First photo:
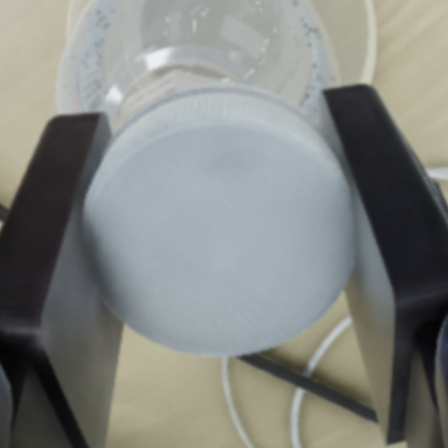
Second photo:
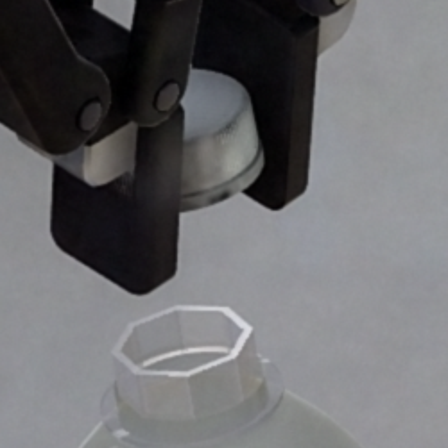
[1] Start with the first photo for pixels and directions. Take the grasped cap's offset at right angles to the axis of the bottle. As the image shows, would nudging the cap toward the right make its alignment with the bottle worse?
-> Yes
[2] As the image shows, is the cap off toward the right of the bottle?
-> Yes
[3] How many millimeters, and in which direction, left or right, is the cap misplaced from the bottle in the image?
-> 5.9 mm, right
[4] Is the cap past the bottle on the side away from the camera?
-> No
